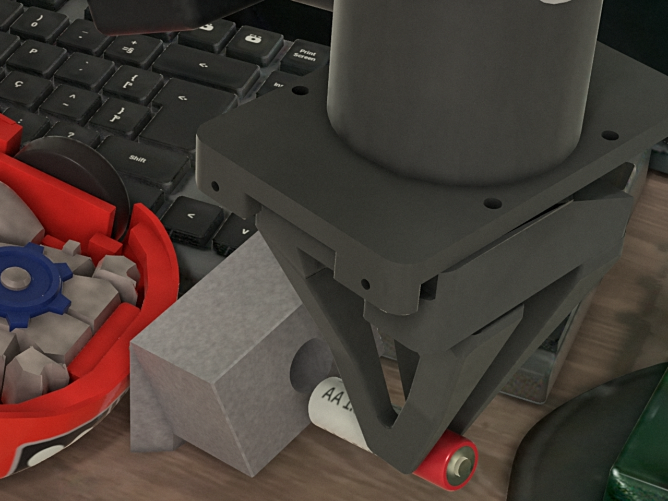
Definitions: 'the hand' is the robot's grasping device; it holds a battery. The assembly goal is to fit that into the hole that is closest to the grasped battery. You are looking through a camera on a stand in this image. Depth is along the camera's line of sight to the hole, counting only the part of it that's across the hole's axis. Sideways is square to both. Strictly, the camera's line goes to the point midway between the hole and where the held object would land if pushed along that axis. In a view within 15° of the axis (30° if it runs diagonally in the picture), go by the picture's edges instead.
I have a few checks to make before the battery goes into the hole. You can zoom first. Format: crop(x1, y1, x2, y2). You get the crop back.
crop(240, 250, 490, 500)
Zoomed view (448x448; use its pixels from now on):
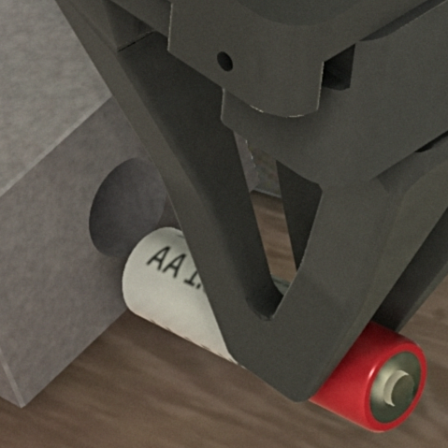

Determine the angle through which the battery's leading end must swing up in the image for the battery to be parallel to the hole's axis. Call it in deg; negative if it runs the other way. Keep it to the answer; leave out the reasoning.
0.5

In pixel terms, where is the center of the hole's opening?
(127, 207)

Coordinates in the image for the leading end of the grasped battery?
(153, 270)

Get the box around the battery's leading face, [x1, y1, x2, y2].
[119, 226, 186, 313]

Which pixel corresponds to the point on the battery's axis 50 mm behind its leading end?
(402, 390)

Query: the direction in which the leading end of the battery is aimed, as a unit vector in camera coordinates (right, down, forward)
[-0.70, -0.28, 0.66]

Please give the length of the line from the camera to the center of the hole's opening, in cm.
48.7 cm

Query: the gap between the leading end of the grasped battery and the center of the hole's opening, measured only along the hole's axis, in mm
8 mm

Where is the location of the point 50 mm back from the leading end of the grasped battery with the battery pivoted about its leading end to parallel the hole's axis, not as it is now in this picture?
(400, 393)

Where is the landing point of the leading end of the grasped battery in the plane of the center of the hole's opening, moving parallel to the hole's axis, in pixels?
(114, 250)
